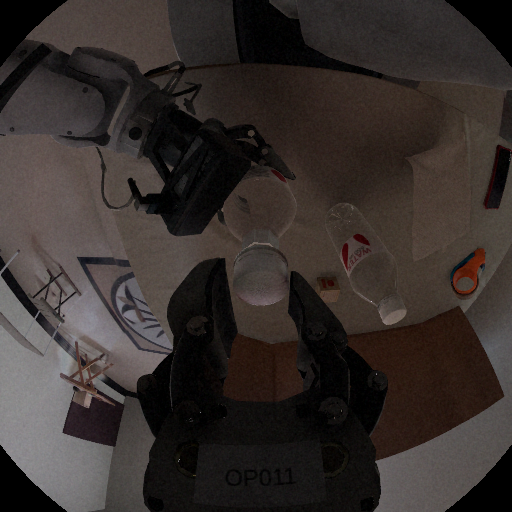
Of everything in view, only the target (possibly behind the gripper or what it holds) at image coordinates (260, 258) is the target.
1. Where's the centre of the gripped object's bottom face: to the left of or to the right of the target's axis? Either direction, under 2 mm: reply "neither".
neither
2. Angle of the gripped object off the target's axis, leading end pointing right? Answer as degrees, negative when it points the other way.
0
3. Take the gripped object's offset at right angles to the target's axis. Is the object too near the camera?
Yes
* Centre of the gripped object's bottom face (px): (260, 266)
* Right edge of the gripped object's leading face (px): (287, 266)
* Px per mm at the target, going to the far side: 1.1
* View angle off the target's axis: 40°
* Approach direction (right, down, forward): [0.02, -0.63, 0.77]
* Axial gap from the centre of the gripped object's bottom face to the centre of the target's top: 13.9 mm
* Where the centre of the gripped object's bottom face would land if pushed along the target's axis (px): (260, 252)
